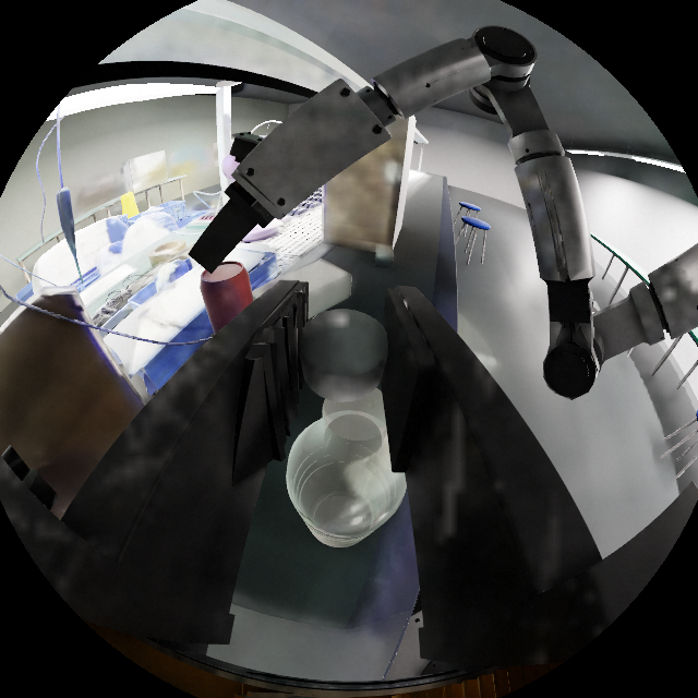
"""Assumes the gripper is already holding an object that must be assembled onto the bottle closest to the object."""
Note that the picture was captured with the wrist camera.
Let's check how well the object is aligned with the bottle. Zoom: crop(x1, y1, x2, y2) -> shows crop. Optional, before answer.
crop(270, 320, 440, 490)
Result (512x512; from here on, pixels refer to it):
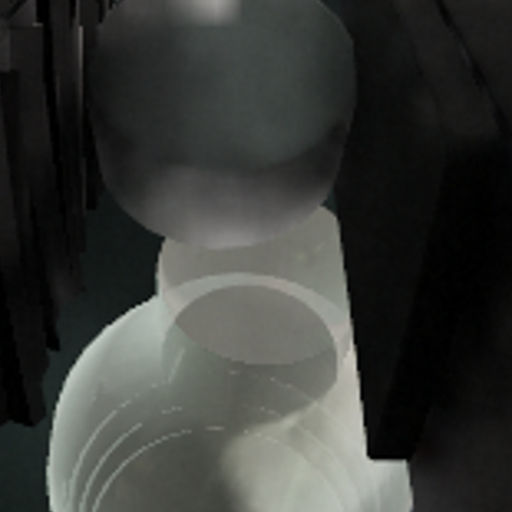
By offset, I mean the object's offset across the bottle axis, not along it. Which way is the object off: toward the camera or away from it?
Away from the camera, 9.1 mm.
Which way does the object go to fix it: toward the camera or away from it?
Toward the camera, 9.1 mm.
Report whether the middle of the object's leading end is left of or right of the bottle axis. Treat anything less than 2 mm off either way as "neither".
Left
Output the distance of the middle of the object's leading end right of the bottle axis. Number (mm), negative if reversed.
-5.9
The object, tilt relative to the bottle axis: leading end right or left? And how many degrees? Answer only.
0°
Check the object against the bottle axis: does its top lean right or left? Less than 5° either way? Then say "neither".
neither
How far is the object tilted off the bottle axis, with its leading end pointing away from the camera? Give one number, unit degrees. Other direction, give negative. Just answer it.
7
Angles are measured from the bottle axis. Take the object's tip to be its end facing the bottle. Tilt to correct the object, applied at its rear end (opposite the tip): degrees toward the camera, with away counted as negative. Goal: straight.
-7°
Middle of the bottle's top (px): (264, 270)
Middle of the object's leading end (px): (219, 144)
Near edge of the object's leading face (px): (205, 252)
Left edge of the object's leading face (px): (99, 132)
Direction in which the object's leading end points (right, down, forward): [-0.04, 0.63, 0.78]
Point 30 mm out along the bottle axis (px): (297, 53)
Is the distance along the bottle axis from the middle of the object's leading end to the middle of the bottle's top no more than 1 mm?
No
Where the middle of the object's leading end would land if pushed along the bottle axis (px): (215, 196)
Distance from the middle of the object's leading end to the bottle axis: 10.9 mm
